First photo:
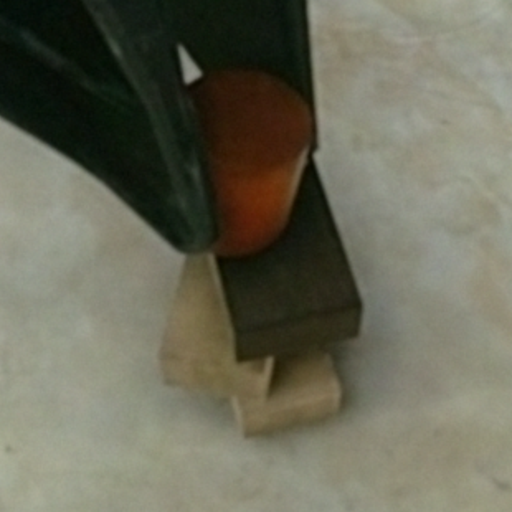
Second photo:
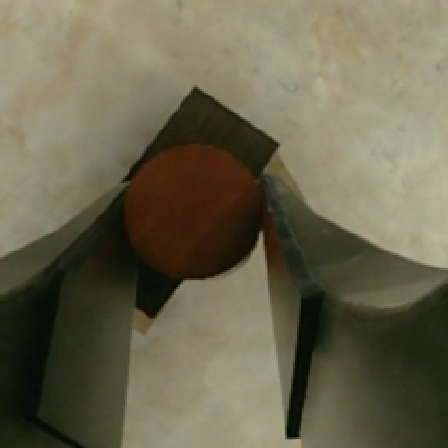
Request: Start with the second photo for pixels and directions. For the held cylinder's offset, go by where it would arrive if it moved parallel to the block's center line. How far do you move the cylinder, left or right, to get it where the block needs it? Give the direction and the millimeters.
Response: 7.4 mm left
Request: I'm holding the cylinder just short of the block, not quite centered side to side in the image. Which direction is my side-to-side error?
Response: Rightward.
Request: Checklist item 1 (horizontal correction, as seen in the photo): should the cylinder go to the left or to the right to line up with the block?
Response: Left
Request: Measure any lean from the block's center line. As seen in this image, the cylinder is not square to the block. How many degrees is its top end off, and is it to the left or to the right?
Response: 7 degrees, to the left
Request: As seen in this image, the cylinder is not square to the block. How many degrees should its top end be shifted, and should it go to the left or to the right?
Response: 7 degrees, to the right
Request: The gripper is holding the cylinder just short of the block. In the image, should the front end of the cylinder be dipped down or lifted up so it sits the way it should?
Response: up
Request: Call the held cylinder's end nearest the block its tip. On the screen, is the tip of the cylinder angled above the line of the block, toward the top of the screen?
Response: No
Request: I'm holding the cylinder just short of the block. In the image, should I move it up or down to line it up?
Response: up
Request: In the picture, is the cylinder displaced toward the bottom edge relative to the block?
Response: Yes
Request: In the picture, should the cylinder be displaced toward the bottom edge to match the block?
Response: No
